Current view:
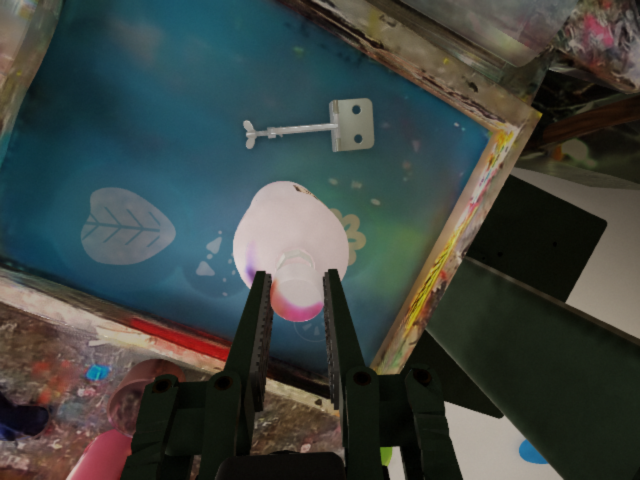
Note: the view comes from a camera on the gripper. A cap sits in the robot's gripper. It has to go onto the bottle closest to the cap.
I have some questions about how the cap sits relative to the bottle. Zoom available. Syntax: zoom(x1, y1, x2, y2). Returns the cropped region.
zoom(240, 240, 350, 350)
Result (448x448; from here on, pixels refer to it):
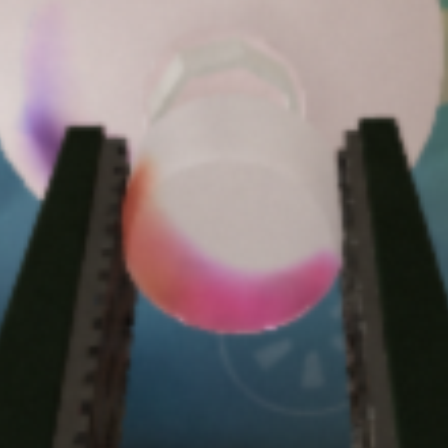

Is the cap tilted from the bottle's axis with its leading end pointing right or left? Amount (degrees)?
7° right

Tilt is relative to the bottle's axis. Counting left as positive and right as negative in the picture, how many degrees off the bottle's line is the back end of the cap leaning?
7°

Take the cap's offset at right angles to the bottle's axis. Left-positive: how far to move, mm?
-0.9 mm

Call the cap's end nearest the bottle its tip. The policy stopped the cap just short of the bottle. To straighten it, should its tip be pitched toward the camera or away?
Its tip should be pitched away from the camera.

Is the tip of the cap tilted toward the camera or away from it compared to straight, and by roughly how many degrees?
Toward the camera, 7°

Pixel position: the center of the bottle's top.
[229, 133]

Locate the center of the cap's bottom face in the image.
[235, 187]

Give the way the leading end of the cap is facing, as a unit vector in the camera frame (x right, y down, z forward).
[-0.04, -0.34, 0.94]

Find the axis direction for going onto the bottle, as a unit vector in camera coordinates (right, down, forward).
[-0.13, -0.20, 0.97]

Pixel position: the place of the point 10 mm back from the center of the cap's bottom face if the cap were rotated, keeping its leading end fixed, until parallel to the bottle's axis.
[241, 213]

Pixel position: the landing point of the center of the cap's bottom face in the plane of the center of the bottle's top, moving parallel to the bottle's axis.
[226, 147]
